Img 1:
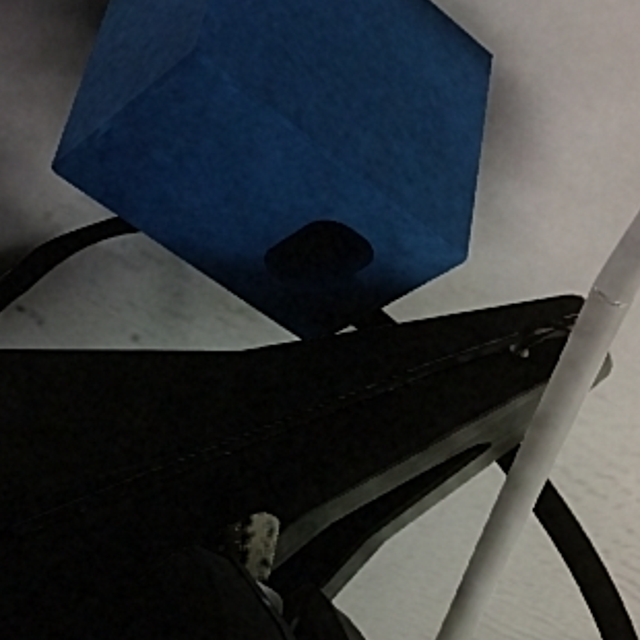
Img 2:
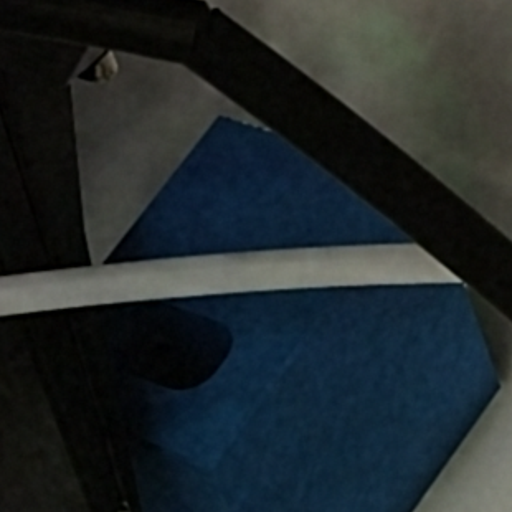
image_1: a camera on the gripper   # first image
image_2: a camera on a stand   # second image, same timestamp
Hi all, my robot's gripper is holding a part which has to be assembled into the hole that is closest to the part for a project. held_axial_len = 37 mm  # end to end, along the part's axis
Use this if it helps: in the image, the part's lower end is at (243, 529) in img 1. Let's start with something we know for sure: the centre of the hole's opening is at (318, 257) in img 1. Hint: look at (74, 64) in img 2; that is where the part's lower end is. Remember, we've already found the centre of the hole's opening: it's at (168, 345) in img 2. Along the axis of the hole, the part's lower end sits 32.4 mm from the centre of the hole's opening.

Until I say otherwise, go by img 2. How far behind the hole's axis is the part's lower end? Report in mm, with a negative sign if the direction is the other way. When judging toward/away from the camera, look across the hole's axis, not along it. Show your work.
Img 2: leading end at (74, 64), hole at (168, 345)
Img 1: leading end at (243, 529), hole at (318, 257)
Let g be the gap along the axis, d the offset away from img 2's camera, and s the offset to the right in img 2
s ≈ 2.5 mm
In img 2 it looks 23.1 mm out along the axis: 0.69 g + 0.72 d = 23.1
In img 1 it looks -1.7 mm across the axis (right is positive): -0.95 d - 0.32 s = -1.7
Solving: g = 32.5 mm, d = 0.9 mm
Final answer: +0.9
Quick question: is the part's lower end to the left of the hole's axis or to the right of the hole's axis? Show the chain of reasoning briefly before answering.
Leading end at (74, 64), hole at (168, 345)
Gap along the axis ≈ 32.4 mm
Pushed straight in, it lands at (192, 326)
Its miss has a component of 29.7 px to the right
Scale that way ≈ 11.79 px/mm
Offset = 29.7 / 11.79 = 2.5 mm
Final answer: Right
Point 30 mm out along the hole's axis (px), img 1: (265, 521)
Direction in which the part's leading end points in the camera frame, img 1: [0.17, -0.80, 0.57]
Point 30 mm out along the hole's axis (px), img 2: (58, 105)
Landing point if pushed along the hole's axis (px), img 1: (303, 240)
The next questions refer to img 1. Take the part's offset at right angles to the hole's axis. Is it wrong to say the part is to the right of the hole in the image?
Yes
